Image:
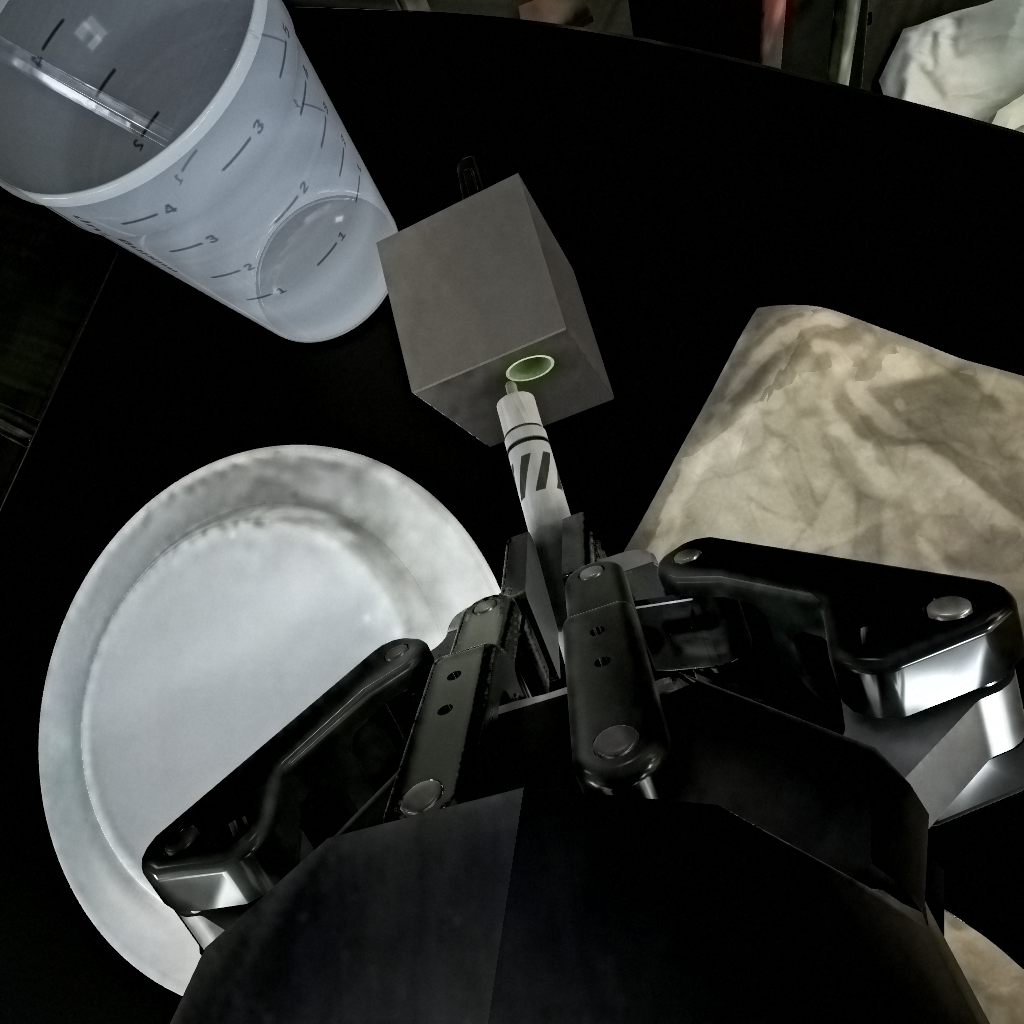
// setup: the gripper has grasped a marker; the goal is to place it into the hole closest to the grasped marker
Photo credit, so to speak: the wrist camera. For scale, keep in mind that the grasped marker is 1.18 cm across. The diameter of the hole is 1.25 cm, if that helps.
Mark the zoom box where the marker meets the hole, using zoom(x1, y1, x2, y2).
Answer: zoom(350, 300, 600, 550)
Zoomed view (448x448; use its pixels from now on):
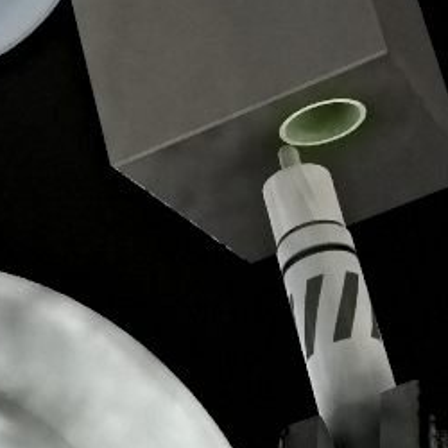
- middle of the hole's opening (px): (322,122)
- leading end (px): (286,146)
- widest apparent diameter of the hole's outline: 78 px
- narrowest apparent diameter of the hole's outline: 35 px
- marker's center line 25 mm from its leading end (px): (323,280)
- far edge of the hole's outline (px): (327,139)
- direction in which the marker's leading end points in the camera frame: [-0.23, -0.88, 0.41]
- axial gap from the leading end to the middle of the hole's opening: 2.1 mm
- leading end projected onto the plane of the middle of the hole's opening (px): (282,134)
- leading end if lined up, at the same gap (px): (326,134)
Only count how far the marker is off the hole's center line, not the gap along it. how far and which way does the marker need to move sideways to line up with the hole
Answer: 6.6 mm right
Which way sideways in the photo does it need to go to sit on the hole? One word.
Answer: right
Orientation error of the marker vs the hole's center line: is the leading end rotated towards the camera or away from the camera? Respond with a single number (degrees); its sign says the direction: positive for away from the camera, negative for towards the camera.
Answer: 8
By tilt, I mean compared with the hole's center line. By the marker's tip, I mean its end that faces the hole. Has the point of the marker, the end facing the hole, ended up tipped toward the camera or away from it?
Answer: Away from it
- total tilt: 8°
